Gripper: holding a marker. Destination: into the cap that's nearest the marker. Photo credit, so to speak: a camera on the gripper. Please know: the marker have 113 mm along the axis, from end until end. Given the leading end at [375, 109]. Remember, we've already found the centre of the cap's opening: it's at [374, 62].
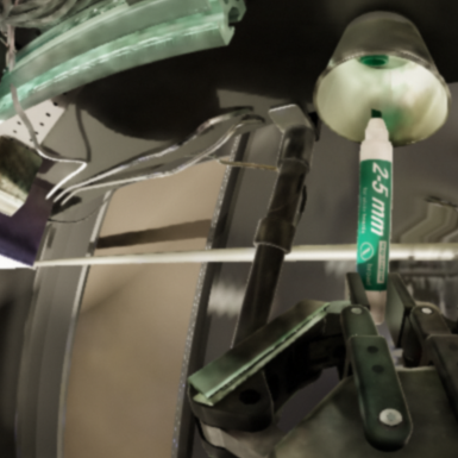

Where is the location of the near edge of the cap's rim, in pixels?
[374, 58]

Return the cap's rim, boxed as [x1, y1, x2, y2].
[363, 58, 385, 65]

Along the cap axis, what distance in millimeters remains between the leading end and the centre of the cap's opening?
29.7 mm

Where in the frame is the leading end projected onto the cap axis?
[375, 111]

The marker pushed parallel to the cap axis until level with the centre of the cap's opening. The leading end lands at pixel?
[374, 58]

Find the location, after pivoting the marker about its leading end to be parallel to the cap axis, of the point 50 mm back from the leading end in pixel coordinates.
[374, 200]

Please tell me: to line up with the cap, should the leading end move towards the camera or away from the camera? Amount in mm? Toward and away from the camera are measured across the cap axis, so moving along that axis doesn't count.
Unclear from this view: probably between 0.0 mm and 10.0 mm away. A closer look or another angle would help.

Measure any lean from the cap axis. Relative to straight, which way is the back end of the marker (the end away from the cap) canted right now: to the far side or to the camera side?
Camera side
